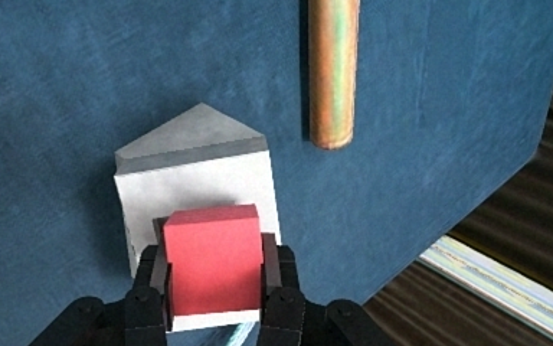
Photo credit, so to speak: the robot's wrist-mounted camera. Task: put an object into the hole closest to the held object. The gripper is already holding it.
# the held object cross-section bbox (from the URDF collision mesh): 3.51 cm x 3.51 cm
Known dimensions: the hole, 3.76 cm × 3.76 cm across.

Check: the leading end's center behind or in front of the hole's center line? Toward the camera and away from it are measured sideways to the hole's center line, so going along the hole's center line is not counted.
In front

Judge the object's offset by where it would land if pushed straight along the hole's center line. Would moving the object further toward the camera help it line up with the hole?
No

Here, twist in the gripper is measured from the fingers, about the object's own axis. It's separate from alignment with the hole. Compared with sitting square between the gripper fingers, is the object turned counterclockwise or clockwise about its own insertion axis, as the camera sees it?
Counterclockwise

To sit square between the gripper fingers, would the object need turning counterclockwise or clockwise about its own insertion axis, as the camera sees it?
Clockwise

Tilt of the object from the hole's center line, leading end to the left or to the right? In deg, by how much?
Right, 1 degree

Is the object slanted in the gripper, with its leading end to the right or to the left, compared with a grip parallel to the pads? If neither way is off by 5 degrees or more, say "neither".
neither

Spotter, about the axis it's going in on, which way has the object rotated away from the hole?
Clockwise

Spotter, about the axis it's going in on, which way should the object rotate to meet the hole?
Counterclockwise

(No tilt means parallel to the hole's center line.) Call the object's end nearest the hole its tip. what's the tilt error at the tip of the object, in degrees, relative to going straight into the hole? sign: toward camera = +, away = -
-13°

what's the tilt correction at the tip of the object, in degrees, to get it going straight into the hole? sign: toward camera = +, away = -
+13°
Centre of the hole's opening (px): (201, 250)
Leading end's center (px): (218, 247)
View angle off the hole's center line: 26 degrees
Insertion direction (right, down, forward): [0.03, -0.43, 0.90]
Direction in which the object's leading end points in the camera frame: [0.04, -0.22, 0.97]
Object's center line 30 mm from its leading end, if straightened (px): (216, 281)
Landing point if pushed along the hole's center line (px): (218, 237)
